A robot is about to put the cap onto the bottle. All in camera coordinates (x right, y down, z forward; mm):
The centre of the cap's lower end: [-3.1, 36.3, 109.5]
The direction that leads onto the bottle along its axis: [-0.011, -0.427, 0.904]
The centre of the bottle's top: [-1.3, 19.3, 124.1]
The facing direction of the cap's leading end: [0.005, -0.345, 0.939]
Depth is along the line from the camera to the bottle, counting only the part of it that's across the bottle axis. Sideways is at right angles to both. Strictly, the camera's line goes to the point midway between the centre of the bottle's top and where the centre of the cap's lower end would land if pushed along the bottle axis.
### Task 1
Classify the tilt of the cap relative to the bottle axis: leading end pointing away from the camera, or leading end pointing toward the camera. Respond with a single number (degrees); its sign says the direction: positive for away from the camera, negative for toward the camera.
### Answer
5
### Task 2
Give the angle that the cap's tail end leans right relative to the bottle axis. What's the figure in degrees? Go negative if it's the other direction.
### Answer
-1
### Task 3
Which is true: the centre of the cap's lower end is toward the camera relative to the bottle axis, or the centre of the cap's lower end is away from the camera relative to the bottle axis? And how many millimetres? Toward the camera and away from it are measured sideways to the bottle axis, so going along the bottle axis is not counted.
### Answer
away, 9 mm
